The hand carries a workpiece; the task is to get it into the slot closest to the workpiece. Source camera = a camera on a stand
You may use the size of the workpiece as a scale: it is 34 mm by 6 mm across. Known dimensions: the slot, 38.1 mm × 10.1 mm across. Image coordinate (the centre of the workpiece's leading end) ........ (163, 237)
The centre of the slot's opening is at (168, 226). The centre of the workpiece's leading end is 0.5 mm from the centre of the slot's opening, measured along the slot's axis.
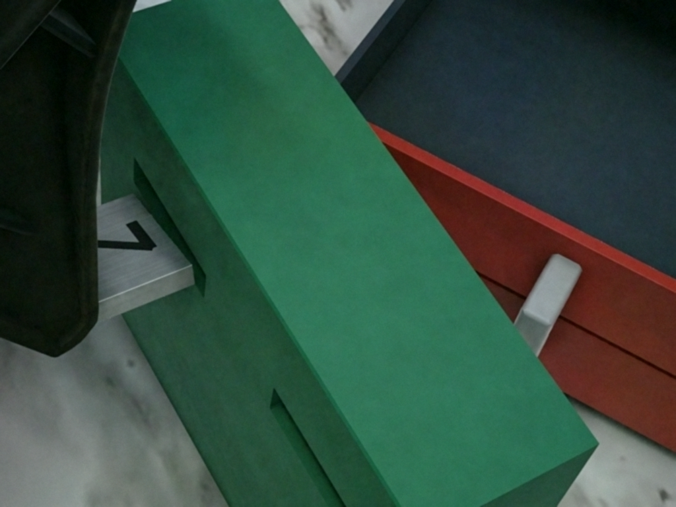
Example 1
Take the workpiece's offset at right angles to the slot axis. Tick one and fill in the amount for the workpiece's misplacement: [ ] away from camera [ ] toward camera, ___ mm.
Away from camera, 5 mm
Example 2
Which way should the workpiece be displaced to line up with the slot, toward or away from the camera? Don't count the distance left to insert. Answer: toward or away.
toward
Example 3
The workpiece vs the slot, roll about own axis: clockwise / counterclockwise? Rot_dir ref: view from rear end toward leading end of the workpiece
Counterclockwise
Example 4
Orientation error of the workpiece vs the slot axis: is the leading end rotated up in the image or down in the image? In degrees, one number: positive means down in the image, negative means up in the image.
0.1
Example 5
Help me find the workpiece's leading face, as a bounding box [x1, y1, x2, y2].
[133, 192, 195, 284]
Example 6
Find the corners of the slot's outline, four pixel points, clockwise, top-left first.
(133, 156), (206, 275), (204, 299), (133, 181)
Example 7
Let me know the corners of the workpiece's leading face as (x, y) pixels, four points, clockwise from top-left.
(133, 192), (192, 264), (195, 284), (136, 211)
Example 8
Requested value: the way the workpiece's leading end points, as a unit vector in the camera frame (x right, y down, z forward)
[0.86, -0.35, 0.37]
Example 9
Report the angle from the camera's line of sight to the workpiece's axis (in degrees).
75.0 degrees
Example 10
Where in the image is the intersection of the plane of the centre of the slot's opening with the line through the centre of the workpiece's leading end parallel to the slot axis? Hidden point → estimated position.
(165, 236)
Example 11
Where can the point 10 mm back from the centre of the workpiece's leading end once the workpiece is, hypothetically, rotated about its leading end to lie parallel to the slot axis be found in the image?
(125, 251)
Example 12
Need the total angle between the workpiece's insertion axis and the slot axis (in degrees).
0.7 degrees
